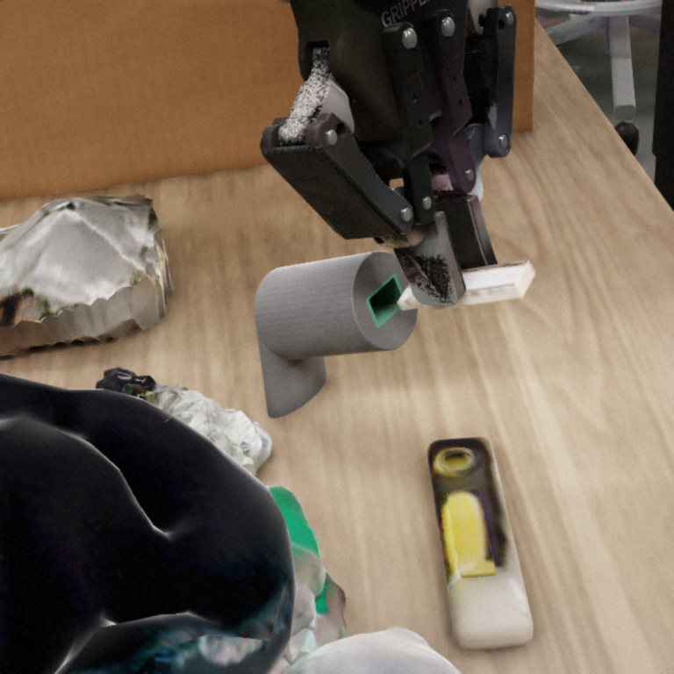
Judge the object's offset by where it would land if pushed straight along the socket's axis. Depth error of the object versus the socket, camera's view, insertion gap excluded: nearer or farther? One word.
farther

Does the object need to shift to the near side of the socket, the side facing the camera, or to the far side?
near

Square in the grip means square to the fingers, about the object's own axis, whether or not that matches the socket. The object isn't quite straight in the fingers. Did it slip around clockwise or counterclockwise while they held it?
It slipped around counterclockwise, 12 degrees.

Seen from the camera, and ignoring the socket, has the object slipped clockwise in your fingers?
No

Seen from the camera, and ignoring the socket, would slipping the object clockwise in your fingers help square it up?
Yes

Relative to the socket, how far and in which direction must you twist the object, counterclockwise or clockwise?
Twist it 15° clockwise.

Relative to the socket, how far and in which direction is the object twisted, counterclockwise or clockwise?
It's twisted 15° counterclockwise.

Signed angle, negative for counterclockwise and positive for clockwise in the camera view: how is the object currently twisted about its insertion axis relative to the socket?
-15°
